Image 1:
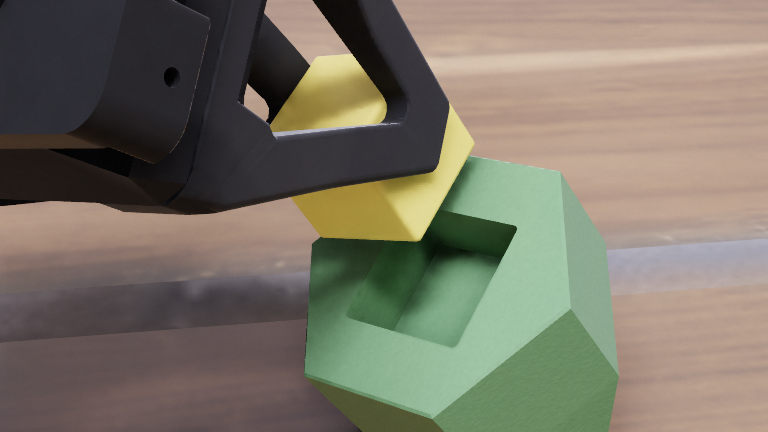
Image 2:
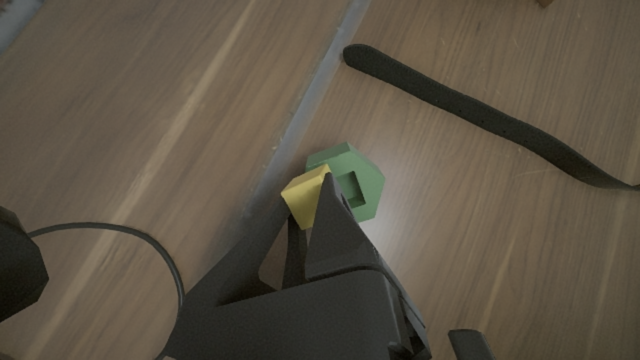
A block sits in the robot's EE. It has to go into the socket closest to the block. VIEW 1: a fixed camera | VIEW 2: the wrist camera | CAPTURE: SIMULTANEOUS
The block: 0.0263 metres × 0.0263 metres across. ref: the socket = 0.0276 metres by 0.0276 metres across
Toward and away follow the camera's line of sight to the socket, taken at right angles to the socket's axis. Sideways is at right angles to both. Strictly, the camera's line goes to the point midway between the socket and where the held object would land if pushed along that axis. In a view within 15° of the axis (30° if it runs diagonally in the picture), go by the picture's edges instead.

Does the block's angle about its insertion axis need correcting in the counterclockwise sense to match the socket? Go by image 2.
No.
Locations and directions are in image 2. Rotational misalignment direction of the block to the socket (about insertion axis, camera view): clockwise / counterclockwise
counterclockwise
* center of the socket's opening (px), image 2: x=341, y=194
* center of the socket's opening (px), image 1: x=430, y=272
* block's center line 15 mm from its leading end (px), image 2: x=314, y=196
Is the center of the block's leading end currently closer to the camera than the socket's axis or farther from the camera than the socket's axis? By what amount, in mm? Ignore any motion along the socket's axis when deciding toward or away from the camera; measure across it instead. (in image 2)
8.6 mm closer
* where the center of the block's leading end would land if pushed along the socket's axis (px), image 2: x=318, y=184
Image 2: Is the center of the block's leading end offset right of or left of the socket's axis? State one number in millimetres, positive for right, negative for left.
-15.7
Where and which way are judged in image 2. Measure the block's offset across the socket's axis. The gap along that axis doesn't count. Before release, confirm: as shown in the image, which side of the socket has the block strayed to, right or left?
Left
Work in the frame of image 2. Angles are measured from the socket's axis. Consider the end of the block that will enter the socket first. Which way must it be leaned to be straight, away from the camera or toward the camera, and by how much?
Toward the camera, 5°
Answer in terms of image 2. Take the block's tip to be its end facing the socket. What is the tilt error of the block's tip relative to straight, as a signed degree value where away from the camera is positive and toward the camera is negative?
+5°
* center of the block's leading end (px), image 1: x=398, y=191
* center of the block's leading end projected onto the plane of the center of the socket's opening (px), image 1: x=411, y=207
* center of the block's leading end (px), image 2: x=318, y=188
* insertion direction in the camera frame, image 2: [0.02, -0.39, 0.92]
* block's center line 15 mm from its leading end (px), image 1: x=362, y=140
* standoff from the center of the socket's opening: 5.7 mm
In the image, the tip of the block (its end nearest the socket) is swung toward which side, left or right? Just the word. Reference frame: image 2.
right
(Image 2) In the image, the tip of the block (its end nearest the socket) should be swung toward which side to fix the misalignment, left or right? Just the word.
left
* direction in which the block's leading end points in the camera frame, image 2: [0.17, -0.32, 0.93]
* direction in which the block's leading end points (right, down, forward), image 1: [0.48, 0.66, 0.58]
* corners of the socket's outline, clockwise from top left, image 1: x=407, y=202, x=519, y=226, x=455, y=348, x=344, y=316
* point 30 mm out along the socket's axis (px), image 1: x=358, y=185
